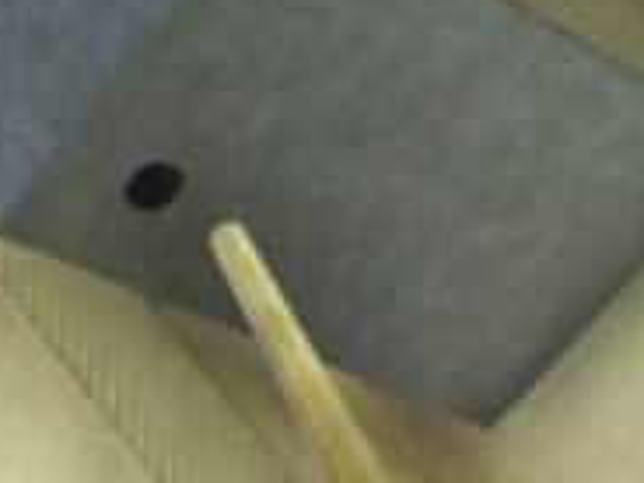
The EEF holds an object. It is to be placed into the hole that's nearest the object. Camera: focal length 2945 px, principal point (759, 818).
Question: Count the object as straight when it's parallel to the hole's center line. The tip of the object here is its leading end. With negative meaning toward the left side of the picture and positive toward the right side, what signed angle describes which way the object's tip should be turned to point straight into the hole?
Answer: -3°
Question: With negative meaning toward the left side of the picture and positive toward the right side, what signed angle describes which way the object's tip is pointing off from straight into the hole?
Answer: +3°
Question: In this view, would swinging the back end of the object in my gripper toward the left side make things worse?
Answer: Yes
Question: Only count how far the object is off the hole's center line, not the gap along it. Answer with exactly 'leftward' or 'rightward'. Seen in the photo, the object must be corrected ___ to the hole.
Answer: leftward
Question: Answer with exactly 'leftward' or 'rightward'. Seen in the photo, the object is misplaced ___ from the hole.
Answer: rightward
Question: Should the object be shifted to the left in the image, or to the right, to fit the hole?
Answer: It should be shifted to the left.
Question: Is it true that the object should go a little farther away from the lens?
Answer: Yes
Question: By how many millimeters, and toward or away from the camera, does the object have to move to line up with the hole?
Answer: 1.4 mm away from the camera.
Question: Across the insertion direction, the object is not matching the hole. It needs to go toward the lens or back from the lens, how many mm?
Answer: Back from the lens, 1.4 mm.
